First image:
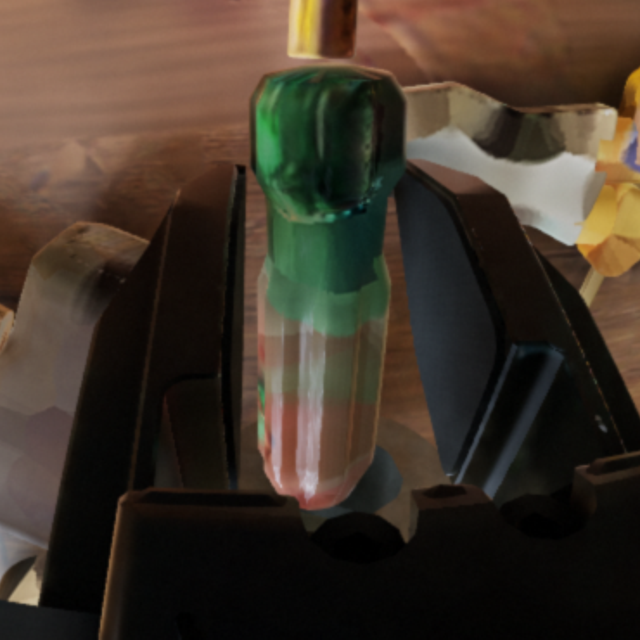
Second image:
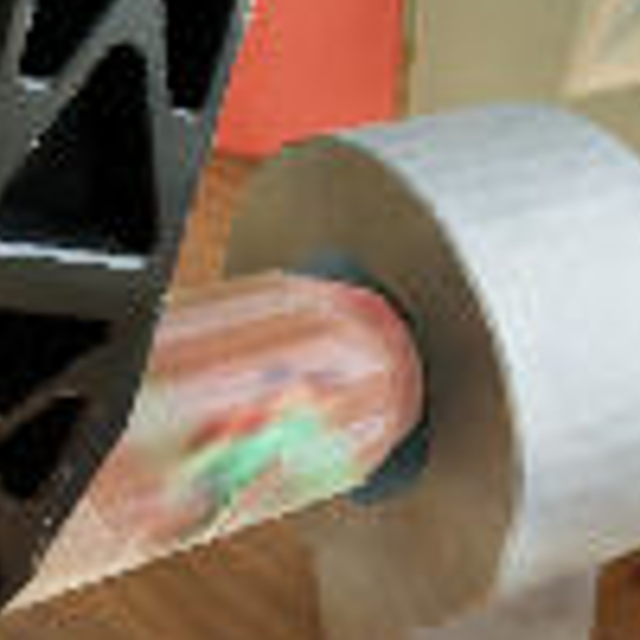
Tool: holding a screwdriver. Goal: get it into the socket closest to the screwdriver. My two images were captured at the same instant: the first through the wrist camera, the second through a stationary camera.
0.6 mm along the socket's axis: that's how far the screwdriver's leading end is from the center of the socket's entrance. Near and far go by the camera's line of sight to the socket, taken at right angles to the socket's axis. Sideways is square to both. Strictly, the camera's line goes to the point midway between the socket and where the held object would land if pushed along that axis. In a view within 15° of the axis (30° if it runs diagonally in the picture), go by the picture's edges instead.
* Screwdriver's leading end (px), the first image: (313, 486)
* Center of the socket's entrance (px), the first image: (337, 474)
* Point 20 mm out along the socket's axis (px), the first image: (350, 400)
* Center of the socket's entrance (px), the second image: (346, 375)
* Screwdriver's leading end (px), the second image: (374, 360)
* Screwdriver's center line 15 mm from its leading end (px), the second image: (253, 399)
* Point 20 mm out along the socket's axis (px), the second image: (180, 421)
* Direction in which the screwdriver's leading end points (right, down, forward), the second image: [0.86, -0.14, 0.49]
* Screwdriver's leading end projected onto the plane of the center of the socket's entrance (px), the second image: (380, 359)
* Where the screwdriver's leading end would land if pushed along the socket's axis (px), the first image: (313, 488)
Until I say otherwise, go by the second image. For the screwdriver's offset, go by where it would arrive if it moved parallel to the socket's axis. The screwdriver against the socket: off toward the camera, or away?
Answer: toward the camera
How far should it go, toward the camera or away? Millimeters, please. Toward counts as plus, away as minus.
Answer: -6.9 mm
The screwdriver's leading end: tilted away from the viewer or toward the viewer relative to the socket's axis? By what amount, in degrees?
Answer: 2.6° away
